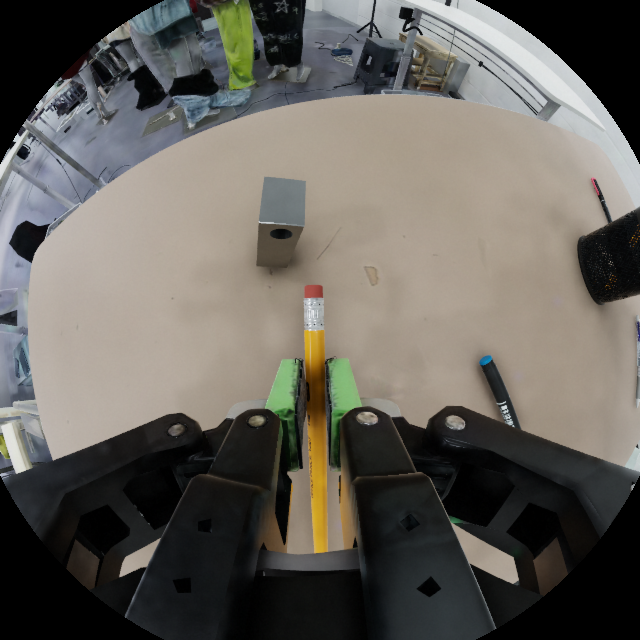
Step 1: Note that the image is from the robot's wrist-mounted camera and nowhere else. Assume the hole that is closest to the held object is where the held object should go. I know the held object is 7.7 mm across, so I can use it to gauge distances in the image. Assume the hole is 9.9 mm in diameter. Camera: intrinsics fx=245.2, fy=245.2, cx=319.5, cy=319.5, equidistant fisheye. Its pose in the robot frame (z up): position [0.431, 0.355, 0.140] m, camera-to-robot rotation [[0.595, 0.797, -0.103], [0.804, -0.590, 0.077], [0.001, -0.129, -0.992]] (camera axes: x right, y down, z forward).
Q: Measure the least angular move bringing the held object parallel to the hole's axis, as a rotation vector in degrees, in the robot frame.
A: [-5, -7, -1]
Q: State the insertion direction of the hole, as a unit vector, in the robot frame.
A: [-0.81, 0.59, 0.00]
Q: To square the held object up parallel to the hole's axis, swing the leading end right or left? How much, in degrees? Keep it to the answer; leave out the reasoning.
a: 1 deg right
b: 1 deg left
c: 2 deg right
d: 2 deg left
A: c
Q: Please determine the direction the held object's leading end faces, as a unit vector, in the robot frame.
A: [-0.81, 0.57, 0.16]
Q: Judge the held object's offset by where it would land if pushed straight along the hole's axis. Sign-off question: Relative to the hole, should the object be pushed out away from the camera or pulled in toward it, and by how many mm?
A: Out away from the camera, 7 mm
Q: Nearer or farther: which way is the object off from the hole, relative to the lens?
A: Nearer
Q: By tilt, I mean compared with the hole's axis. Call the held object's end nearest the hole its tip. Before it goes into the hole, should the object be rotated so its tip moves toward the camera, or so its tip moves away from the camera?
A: It should be rotated so its tip moves away from the camera.
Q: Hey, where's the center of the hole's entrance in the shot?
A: (281, 234)
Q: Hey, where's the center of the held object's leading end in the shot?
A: (313, 285)
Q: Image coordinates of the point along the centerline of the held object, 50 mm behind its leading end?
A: (316, 412)
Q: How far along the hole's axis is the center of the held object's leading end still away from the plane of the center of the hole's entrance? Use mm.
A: 25 mm
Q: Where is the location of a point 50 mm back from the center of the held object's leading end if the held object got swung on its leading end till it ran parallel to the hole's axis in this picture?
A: (313, 419)
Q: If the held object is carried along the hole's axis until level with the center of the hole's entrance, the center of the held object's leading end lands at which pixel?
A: (313, 227)
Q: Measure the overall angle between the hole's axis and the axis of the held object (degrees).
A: 9 deg
